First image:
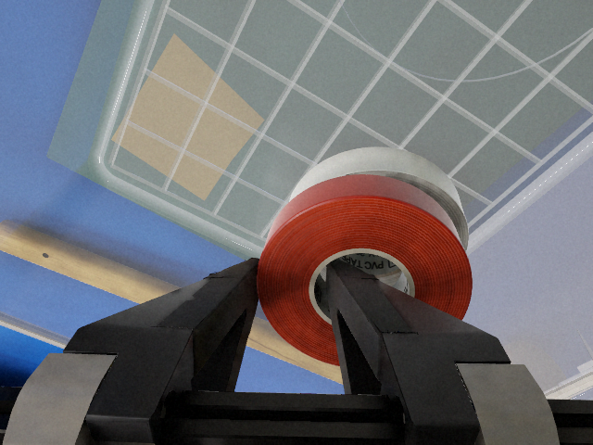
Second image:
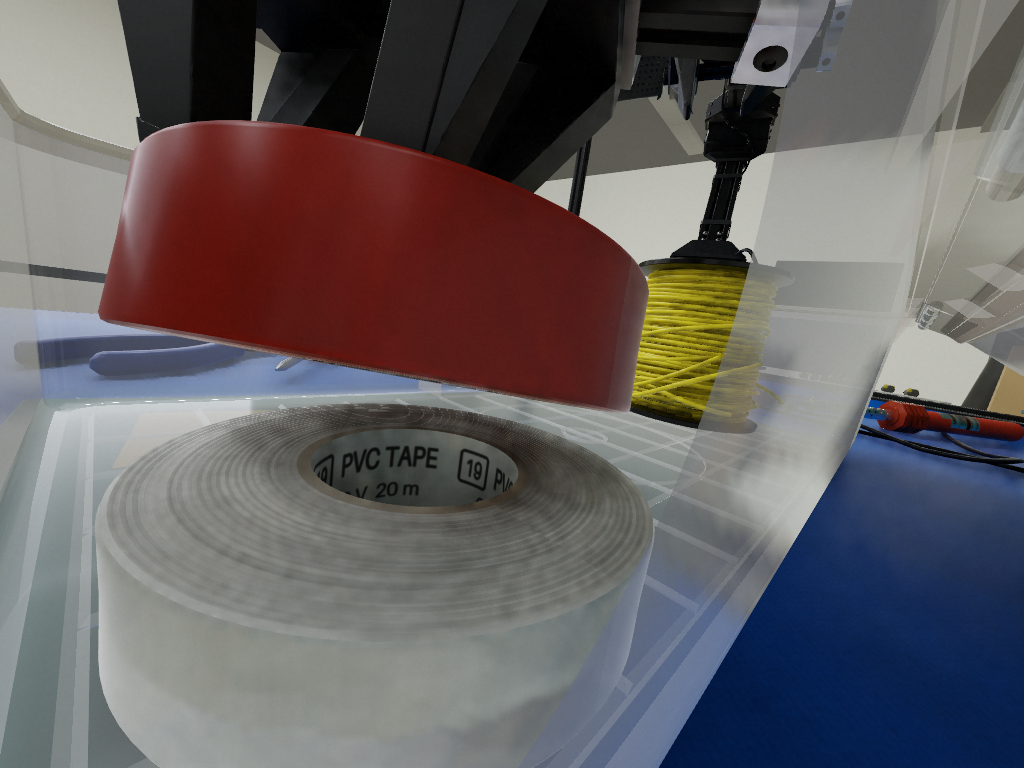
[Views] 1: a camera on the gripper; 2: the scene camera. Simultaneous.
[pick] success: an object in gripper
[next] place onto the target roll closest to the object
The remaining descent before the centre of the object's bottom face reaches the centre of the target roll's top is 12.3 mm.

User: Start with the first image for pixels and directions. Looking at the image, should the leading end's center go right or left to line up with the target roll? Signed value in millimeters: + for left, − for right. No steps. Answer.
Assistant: -5.2
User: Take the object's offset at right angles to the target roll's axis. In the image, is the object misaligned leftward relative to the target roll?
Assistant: Yes
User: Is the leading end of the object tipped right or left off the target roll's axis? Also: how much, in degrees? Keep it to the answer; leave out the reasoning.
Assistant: 0 degrees
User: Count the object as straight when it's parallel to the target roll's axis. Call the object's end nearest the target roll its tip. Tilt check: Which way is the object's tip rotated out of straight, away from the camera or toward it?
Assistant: The tip is rotated 11° away from the camera.
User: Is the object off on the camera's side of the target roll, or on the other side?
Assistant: the camera's side
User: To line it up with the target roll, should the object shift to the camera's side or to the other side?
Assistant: the other side
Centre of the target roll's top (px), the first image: [373, 247]
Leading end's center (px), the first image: [360, 263]
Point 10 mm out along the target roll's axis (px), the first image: [374, 265]
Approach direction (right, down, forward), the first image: [0.10, -0.64, 0.76]
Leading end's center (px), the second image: [406, 377]
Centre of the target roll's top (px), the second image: [420, 458]
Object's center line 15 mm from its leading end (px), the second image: [422, 289]
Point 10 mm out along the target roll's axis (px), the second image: [427, 399]
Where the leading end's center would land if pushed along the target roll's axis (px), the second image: [399, 446]
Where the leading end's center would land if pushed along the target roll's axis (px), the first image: [359, 241]
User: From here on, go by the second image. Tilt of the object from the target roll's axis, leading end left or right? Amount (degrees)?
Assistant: Left, 4 degrees
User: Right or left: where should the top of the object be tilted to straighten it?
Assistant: left
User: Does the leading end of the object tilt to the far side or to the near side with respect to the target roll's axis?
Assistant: Near side
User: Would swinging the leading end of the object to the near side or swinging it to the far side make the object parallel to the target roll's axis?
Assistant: Far side
